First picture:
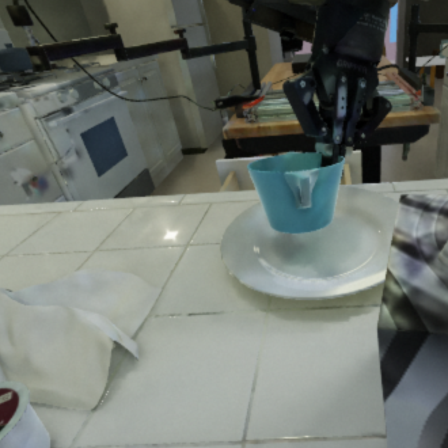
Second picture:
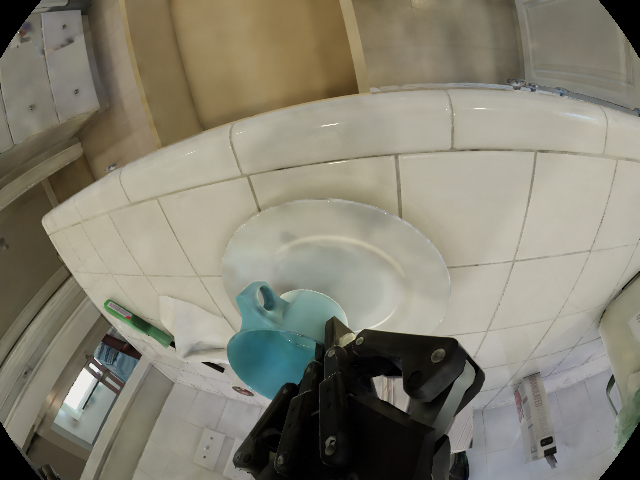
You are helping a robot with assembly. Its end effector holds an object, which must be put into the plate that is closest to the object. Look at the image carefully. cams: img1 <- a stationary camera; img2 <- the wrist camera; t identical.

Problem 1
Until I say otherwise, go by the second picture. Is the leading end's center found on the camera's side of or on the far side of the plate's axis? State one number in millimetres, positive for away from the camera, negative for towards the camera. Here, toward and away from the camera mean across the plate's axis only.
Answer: 9
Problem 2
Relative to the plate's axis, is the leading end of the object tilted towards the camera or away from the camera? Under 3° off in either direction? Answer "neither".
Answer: away
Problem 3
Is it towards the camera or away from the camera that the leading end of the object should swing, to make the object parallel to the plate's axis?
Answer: towards
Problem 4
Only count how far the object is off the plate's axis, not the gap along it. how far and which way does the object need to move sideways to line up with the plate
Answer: 15 mm right
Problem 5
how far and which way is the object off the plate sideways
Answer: 15 mm left
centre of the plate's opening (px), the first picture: (318, 228)
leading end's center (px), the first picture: (301, 222)
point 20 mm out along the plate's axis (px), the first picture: (317, 212)
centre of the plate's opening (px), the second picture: (330, 306)
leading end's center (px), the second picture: (310, 318)
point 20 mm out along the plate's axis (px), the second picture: (326, 324)
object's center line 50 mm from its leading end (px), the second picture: (293, 360)
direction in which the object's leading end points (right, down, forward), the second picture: [0.21, -0.40, 0.89]
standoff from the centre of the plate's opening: 11 mm
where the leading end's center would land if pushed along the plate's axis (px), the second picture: (312, 309)
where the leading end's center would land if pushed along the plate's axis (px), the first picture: (302, 231)
